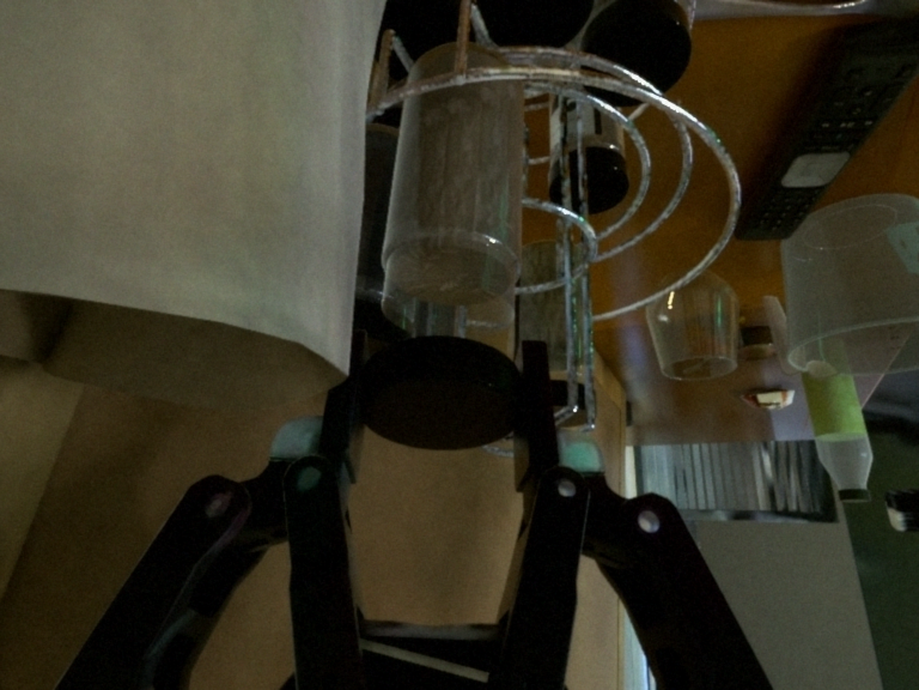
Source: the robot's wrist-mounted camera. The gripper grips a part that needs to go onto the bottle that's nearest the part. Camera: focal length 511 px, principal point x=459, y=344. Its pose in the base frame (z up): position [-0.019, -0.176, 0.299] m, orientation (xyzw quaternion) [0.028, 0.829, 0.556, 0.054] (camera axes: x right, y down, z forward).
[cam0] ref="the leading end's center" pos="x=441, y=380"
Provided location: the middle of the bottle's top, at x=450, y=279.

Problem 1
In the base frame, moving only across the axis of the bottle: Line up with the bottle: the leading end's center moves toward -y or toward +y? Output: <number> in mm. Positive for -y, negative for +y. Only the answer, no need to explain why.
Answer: 3.1
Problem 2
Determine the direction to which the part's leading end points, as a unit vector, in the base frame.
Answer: [0.06, 0.22, -0.97]
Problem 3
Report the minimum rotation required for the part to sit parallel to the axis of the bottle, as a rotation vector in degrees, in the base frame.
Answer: [-12, 4, 0]
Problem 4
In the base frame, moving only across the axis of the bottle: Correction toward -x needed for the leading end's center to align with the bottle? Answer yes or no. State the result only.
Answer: yes
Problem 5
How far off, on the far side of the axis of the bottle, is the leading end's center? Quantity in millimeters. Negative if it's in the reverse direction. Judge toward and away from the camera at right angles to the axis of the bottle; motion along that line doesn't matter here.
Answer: 3.1
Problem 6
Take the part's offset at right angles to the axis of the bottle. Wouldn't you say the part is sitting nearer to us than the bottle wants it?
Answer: No
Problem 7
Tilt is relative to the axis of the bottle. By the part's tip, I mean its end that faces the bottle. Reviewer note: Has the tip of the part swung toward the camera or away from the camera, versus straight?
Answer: The tip has swung 13° away from the camera.
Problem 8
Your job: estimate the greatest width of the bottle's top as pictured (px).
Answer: 121
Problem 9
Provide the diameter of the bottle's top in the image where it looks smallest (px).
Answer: 60
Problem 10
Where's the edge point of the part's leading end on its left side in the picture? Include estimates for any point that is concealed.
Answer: x=363, y=376
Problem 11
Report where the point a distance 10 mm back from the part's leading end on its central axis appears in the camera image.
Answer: x=440, y=411
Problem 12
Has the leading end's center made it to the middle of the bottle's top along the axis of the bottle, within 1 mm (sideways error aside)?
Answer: no
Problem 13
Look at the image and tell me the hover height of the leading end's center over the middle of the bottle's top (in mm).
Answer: 31.7
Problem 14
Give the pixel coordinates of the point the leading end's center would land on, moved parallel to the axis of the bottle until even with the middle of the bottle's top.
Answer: x=449, y=284
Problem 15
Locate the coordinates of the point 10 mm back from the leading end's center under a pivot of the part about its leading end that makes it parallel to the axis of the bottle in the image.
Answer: x=439, y=414
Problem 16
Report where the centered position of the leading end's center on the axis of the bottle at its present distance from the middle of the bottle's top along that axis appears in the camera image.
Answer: x=443, y=377
